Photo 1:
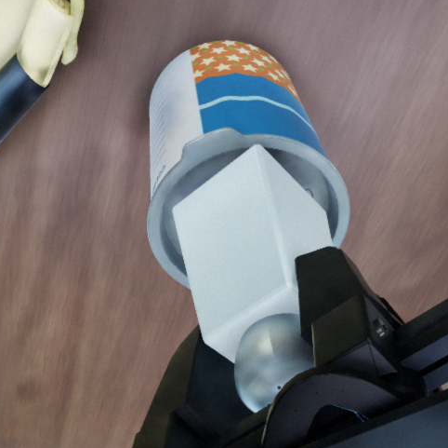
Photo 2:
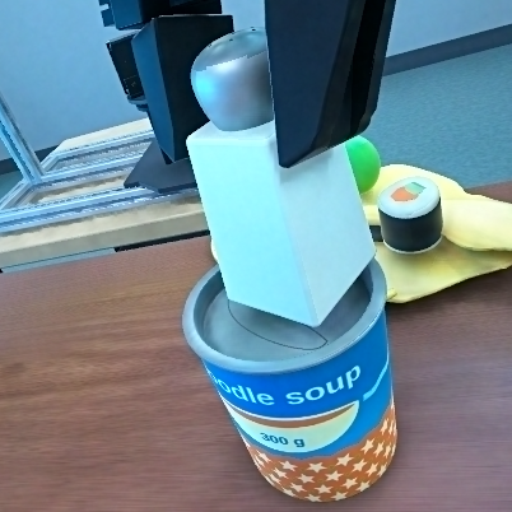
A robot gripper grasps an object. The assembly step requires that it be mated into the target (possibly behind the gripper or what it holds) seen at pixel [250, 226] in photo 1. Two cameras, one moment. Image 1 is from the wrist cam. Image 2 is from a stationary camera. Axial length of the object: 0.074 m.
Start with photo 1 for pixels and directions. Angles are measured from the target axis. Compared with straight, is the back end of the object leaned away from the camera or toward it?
Away from the camera

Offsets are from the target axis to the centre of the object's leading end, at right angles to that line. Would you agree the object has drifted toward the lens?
Yes

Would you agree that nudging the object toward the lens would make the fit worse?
Yes
